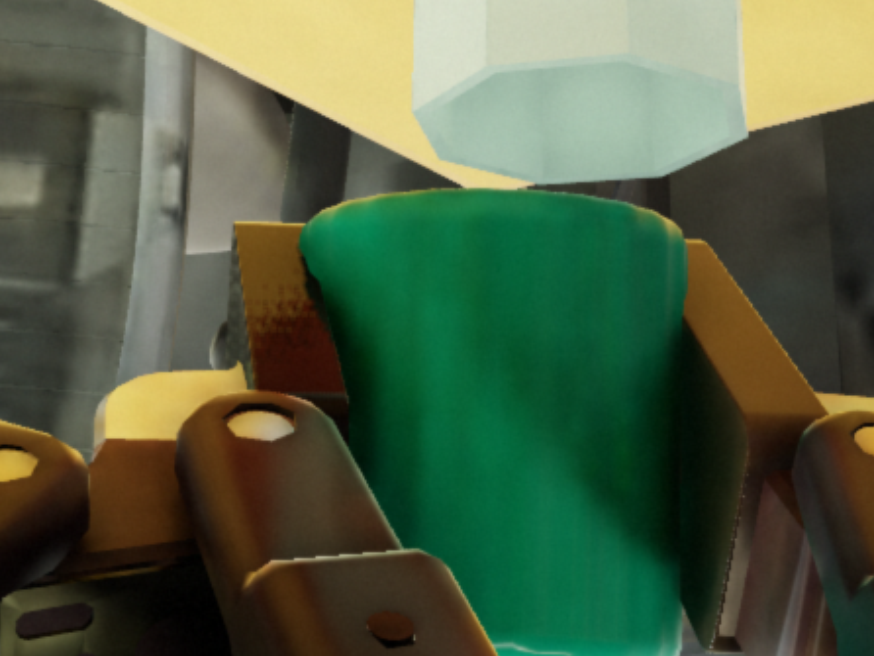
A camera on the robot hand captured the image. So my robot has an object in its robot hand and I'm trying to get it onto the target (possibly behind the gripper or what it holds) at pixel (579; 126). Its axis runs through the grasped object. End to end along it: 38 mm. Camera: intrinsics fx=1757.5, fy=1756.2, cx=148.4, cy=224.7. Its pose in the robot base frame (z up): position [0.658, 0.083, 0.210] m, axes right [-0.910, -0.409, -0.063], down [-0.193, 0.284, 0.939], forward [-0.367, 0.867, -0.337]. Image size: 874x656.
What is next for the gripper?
Tilt the object's back end 7° toward the viewer, pivoting on its leading end. Shift the object 7.9 mm to the right and 8.9 mm toward the viewer. Then push it straight on.
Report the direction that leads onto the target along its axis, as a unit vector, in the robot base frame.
[0.00, 0.00, -1.00]
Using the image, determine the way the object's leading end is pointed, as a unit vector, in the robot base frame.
[0.06, -0.12, -0.99]
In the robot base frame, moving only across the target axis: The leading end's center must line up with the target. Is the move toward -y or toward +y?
-y
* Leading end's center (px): (489,227)
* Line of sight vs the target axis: 67°
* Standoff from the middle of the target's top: 6.1 mm
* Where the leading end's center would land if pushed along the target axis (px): (489,165)
